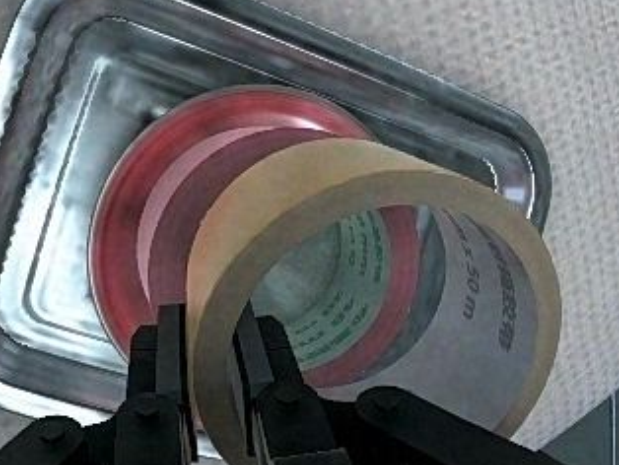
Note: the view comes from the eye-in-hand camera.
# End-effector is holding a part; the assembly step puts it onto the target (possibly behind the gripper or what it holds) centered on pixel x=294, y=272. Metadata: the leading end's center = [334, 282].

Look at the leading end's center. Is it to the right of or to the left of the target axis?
right

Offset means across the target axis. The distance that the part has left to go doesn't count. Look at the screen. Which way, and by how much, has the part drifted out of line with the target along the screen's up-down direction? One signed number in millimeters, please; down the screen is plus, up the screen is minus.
-1.9 mm

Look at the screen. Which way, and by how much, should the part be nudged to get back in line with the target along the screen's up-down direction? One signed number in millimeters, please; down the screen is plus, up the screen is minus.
+1.9 mm

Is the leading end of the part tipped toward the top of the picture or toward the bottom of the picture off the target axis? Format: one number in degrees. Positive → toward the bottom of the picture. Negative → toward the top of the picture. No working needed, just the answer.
-6

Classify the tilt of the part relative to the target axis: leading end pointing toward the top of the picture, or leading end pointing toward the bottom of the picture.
up

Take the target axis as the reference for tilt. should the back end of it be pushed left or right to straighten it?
right

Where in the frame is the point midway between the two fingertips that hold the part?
[208, 346]

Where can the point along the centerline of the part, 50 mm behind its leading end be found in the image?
[385, 352]

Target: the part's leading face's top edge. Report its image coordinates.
[338, 138]

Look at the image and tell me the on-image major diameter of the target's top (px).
284 px

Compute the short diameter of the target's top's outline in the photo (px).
264 px

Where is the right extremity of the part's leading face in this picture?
[466, 274]

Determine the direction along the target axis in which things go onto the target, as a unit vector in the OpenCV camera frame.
[-0.34, 0.05, 0.94]

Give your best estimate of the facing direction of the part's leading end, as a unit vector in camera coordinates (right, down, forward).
[-0.19, -0.06, 0.98]

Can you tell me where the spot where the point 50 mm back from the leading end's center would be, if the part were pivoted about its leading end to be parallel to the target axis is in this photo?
[415, 328]

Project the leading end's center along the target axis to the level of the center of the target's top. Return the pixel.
[305, 266]

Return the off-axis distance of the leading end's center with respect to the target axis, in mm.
4.5 mm
